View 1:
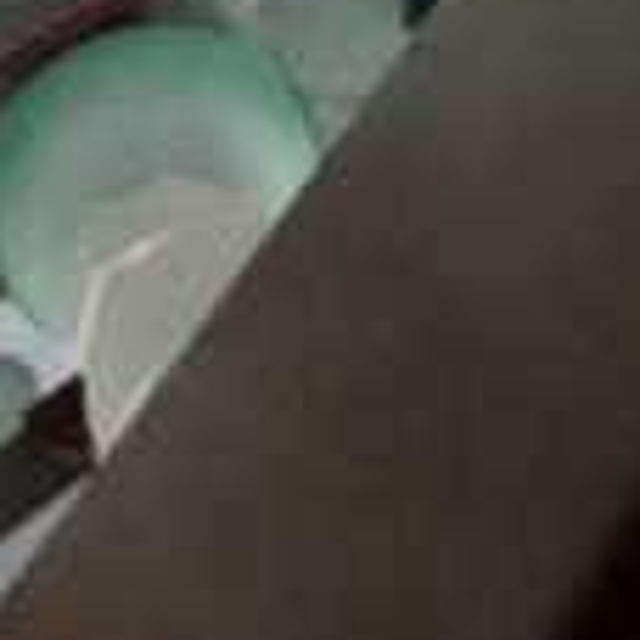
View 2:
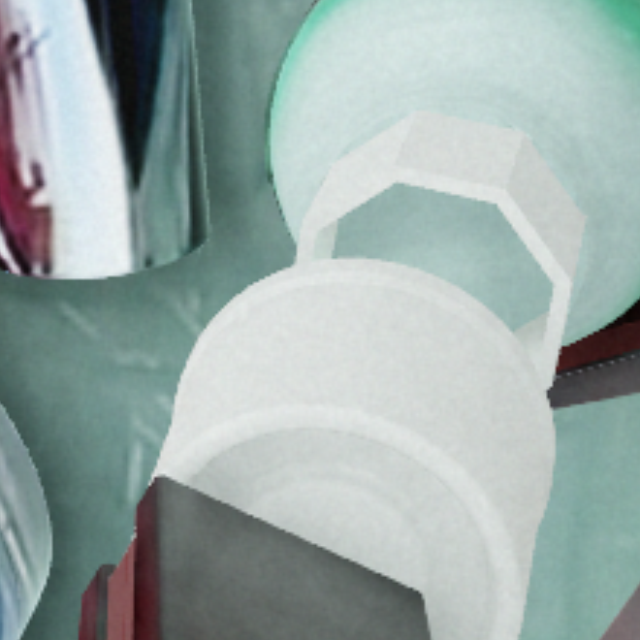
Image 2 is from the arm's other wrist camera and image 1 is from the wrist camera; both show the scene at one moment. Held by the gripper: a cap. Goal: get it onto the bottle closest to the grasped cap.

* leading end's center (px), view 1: [238, 366]
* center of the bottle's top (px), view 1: [189, 337]
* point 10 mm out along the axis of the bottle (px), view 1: [198, 376]
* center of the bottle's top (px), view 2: [425, 303]
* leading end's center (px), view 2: [365, 425]
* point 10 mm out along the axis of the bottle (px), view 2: [410, 346]
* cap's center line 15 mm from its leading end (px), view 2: [342, 514]
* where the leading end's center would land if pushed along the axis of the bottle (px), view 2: [394, 348]
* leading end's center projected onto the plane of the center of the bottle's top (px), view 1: [219, 300]
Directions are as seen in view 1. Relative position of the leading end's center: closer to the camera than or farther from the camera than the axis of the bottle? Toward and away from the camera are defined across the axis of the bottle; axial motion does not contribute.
closer
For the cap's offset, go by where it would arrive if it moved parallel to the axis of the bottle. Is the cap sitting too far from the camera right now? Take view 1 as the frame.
No
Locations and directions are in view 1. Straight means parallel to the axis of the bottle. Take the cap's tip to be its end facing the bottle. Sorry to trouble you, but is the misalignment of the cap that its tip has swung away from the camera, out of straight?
Yes
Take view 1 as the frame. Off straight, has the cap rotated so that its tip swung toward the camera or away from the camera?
Away from the camera
